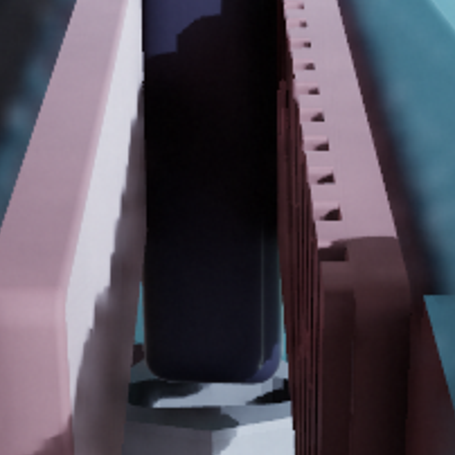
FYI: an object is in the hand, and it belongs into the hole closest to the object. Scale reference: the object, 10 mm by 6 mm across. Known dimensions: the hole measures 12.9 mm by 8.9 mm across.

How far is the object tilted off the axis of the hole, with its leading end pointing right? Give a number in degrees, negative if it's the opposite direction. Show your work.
Leading end at [214, 377]
20 mm back along its center line: [210, 103]
If it were straight, that would be at [207, 101]
The difference has a component of 3.2 px right
At about 14.31 px/mm, that's 3.2 / 14.31 = 0.2 mm
Its tail end leans asin(0.2 / 20) = 1° that way, so its leading end points left
Answer: -1
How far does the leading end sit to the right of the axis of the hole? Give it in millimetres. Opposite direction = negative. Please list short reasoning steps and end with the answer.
Leading end at [214, 377], hole at [210, 391]
Gap along the axis ≈ 1.6 mm
Pushed straight in, it lands at [214, 398]
Its miss has a component of 4.0 px right
Scale that way ≈ 13.51 px/mm
Offset = 4.0 / 13.51 = 0.3 mm
Answer: 0.3
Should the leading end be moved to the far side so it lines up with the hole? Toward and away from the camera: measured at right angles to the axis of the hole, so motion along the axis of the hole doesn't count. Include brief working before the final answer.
Leading end at [214, 377], hole at [210, 391]
Gap along the axis ≈ 1.6 mm
Pushed straight in, it lands at [214, 398]
Its miss has a component of 7.6 px to the near side
Scale that way ≈ 3.27 px/mm
Offset = 7.6 / 3.27 = 2.3 mm
Answer: yes
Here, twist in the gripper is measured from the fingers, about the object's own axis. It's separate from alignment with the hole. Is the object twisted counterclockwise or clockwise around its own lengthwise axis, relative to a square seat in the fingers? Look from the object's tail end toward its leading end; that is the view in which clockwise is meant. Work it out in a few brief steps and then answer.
Across its leading end, its midline runs from [148, 375] to [281, 379]
Square in the fingers, that would run from [147, 378] to [281, 377]
So it's rolled about 7° clockwise
Answer: clockwise
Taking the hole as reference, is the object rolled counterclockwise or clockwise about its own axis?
clockwise
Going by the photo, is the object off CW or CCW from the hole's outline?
It's off 8° CW.
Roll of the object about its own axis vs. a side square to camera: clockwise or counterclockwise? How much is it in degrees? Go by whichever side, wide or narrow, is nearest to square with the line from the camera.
8 degrees clockwise
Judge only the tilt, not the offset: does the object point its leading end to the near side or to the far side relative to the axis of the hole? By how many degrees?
5 degrees to the far side
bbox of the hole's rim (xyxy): [123, 376, 297, 407]
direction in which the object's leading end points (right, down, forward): [0.01, 0.96, 0.29]
